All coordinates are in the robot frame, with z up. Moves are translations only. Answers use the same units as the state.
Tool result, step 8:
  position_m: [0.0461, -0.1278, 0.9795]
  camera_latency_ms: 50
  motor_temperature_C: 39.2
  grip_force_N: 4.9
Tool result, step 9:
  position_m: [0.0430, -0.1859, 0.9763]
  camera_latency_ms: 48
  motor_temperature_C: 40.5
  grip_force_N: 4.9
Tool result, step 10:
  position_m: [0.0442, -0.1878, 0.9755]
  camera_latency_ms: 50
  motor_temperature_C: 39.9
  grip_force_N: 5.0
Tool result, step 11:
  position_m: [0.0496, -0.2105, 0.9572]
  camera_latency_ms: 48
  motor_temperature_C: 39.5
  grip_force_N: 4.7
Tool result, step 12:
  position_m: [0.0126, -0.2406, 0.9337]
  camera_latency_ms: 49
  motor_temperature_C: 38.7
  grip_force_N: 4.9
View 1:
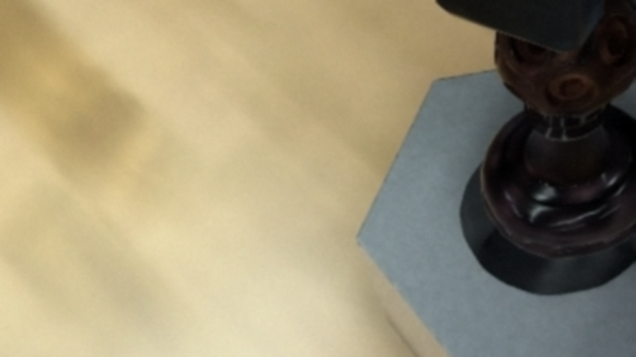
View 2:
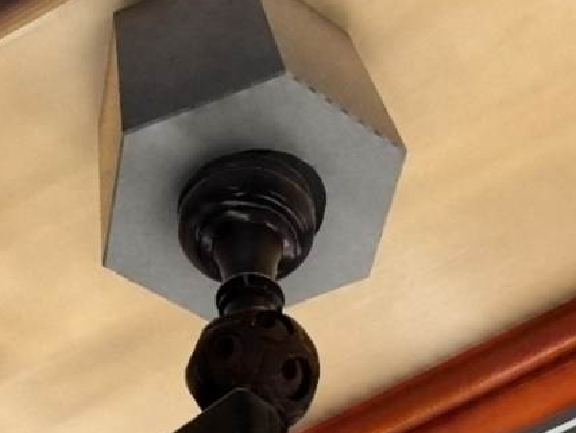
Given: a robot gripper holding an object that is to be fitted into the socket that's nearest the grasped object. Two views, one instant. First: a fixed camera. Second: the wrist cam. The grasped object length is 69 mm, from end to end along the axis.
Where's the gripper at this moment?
[0.0126, -0.2406, 0.9337]
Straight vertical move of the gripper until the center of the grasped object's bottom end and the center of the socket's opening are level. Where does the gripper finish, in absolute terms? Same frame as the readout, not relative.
[0.0126, -0.2406, 0.9318]
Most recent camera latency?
49 ms
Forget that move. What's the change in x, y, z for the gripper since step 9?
[-0.0304, -0.0547, -0.0426]
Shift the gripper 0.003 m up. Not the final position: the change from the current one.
[0.0000, 0.0000, 0.0030]
